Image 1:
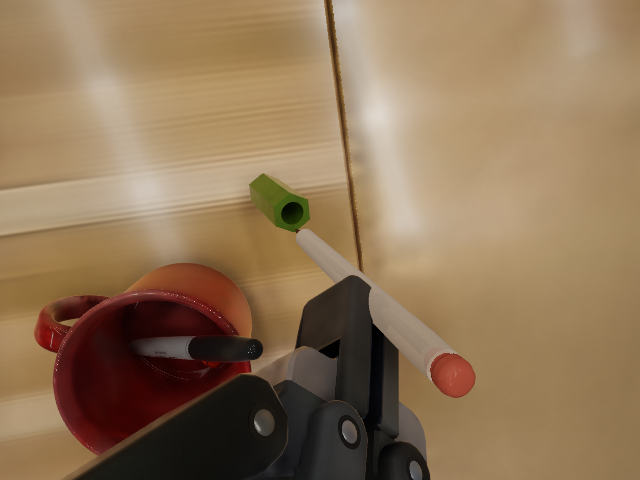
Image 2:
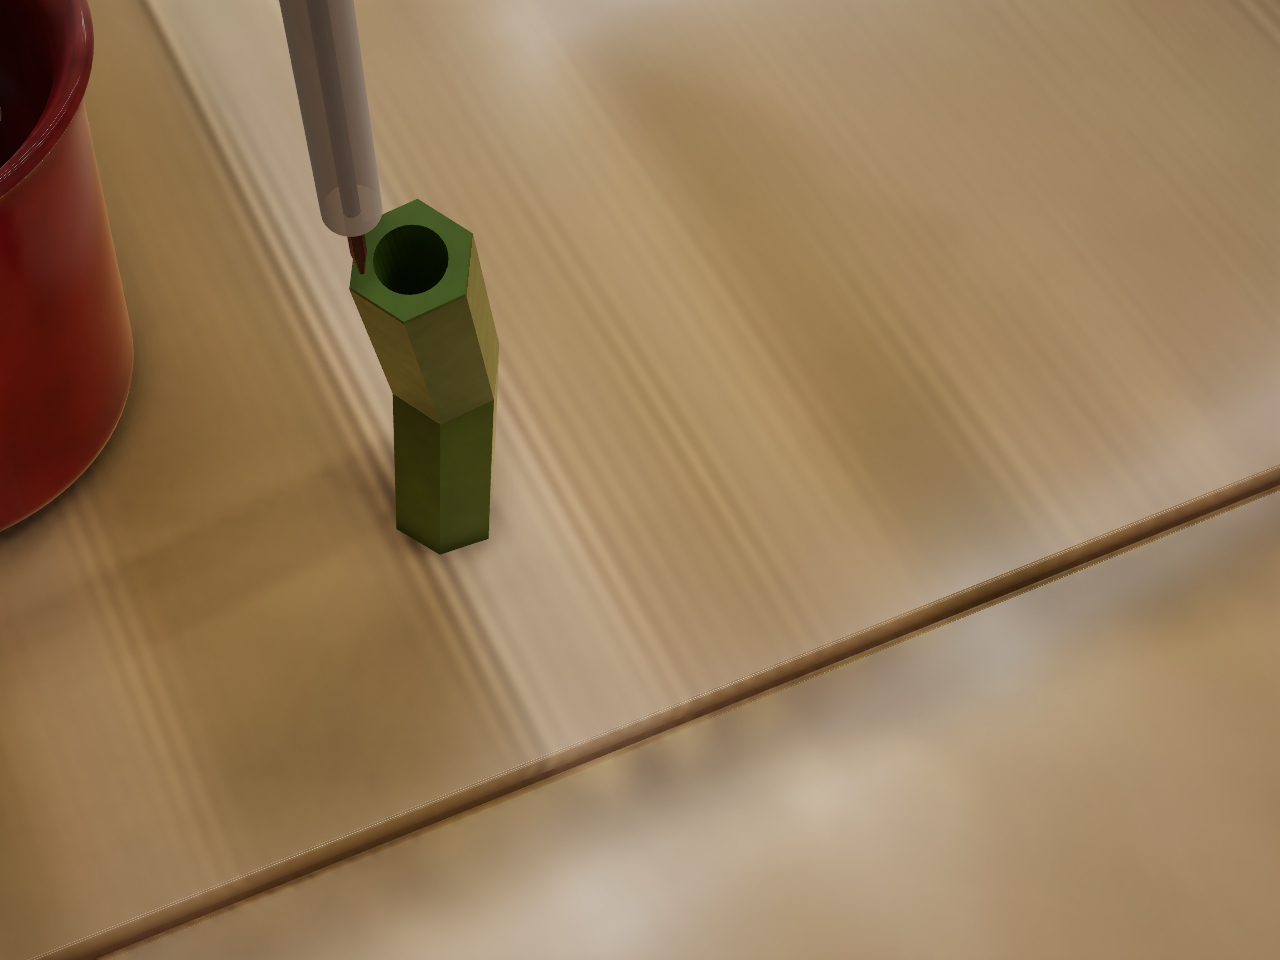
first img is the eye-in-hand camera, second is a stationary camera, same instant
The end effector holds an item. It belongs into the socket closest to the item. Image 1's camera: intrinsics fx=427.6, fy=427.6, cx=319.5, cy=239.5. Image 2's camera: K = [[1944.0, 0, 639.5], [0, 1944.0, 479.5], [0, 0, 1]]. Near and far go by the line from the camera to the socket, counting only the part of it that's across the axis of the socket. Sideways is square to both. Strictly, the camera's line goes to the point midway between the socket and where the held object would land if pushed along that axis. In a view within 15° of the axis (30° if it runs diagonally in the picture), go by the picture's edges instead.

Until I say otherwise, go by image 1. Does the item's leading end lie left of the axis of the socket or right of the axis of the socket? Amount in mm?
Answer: Right, 0.5 mm
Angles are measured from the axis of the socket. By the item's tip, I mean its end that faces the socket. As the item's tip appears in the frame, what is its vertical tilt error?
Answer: Tip tilted down
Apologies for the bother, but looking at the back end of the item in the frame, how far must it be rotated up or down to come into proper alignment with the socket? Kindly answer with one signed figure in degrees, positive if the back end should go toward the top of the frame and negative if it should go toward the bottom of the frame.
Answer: -5.8°
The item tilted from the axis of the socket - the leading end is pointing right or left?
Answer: Right
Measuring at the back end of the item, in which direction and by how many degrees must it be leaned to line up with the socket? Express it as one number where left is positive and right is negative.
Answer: -5.5°
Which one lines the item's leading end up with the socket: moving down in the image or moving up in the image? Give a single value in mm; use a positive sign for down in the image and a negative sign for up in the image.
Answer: -6.9
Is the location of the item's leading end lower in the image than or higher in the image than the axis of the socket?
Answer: Lower
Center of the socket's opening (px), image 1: (292, 213)
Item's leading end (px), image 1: (295, 229)
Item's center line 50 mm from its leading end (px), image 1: (331, 262)
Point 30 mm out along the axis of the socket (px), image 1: (318, 234)
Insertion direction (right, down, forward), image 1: [-0.39, -0.33, 0.86]
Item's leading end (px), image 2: (361, 272)
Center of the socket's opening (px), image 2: (410, 259)
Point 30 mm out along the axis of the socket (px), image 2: (380, 164)
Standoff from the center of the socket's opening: 2.6 mm
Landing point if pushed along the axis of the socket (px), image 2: (364, 279)
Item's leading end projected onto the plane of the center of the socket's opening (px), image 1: (293, 227)
